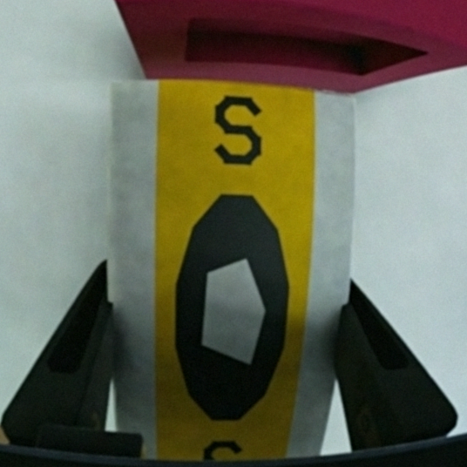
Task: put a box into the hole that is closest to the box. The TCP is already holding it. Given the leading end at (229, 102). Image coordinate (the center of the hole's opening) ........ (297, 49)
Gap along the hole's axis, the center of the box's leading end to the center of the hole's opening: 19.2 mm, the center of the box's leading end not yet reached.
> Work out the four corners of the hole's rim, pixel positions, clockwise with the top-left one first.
(188, 17), (431, 53), (361, 76), (184, 62)
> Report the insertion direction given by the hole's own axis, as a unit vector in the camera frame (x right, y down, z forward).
[-0.02, -0.94, -0.35]
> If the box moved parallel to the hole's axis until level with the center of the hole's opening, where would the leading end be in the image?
(228, 47)
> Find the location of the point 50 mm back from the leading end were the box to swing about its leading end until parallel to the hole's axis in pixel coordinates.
(229, 251)
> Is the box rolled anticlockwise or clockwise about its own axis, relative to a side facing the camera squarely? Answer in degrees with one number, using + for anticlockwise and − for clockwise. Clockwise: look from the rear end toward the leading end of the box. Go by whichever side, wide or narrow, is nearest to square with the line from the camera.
-6.0
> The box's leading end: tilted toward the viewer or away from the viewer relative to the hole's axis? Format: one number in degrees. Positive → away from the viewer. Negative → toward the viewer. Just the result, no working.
+8.5
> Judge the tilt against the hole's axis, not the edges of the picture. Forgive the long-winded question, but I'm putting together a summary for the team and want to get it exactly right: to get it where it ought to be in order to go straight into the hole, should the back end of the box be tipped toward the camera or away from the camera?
Away
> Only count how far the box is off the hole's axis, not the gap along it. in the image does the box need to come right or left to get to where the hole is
right
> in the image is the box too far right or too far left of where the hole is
too far left
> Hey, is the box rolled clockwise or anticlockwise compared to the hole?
Anticlockwise
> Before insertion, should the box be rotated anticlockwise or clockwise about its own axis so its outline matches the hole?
Clockwise
